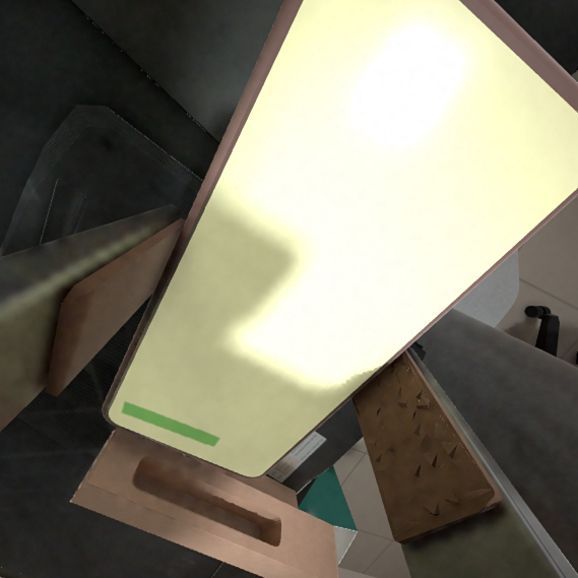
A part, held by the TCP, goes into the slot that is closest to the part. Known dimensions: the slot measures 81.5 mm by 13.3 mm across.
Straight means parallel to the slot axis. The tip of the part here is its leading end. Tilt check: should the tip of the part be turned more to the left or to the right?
left
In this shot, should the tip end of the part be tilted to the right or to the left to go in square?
It should be tilted to the left.
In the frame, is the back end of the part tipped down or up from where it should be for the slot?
up
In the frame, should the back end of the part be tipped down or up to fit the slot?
down
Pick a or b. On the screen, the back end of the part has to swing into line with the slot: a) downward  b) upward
a
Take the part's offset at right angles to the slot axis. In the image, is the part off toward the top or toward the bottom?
Top
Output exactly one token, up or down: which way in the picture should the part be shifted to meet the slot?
down
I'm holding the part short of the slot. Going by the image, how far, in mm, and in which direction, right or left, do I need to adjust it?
26.8 mm, right
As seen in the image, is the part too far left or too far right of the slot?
Too far left
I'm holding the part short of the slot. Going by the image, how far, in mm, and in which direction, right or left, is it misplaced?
26.8 mm, left
